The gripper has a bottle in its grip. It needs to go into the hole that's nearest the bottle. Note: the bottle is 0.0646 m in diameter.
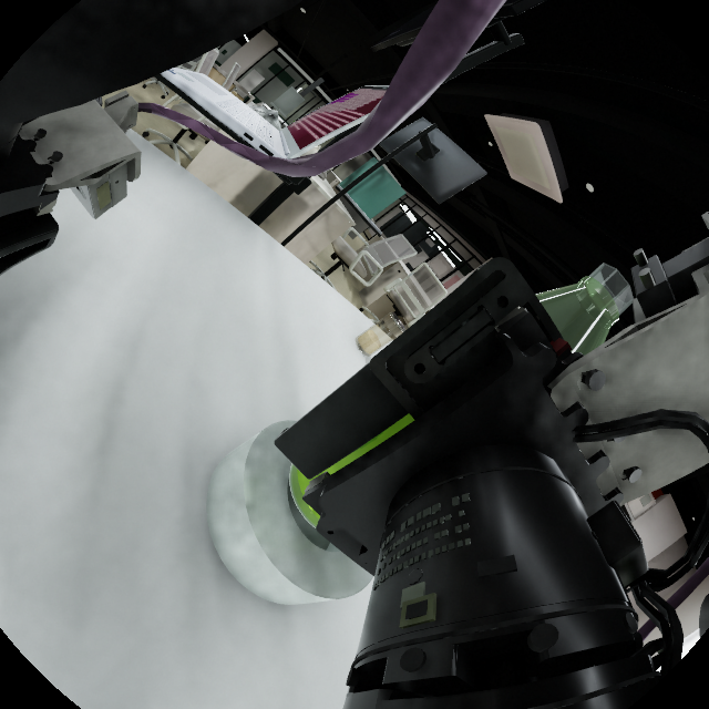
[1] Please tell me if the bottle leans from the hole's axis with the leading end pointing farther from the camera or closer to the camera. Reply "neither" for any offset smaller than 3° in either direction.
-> neither
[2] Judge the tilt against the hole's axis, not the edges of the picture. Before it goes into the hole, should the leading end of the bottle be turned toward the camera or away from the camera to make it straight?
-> toward
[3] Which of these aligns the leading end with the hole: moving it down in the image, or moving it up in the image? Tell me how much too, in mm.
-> 6.7 mm down
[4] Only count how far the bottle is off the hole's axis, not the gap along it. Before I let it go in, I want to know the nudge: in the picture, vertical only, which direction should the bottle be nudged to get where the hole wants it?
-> Down
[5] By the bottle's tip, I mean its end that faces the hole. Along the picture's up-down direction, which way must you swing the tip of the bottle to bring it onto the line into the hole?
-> Upward
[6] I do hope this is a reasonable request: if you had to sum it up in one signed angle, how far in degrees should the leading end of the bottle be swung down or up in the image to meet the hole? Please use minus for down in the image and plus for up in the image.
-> +3°
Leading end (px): (324, 493)
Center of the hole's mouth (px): (325, 504)
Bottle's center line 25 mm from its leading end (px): (352, 478)
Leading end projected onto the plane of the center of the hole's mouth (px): (320, 495)
